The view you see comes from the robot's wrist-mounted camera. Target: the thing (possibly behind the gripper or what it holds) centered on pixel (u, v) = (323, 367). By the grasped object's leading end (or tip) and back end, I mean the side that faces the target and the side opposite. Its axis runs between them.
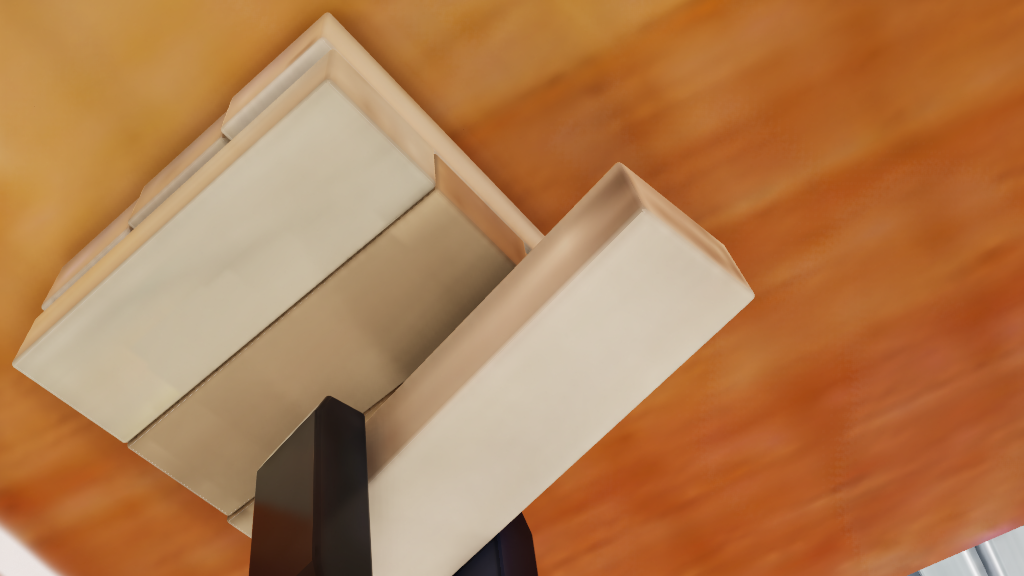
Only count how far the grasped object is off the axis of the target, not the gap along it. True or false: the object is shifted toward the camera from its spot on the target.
True

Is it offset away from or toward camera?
Toward

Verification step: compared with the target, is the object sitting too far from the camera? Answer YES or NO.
NO

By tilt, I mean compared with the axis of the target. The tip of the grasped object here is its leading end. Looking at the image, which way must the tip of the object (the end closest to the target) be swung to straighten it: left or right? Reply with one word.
right

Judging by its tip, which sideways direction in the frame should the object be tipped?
Right

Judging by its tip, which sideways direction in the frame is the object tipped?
Left

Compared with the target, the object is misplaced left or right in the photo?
Right

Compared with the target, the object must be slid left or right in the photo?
Left

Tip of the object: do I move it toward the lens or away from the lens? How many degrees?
Away from the lens, 1.7°

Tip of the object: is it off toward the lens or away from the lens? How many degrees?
Toward the lens, 1.7°

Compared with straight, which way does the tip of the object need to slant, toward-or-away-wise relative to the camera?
Away from the camera

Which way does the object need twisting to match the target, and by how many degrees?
Clockwise, 8.0°

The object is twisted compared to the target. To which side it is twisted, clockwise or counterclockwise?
Counterclockwise

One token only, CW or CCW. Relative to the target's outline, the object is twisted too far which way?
CCW
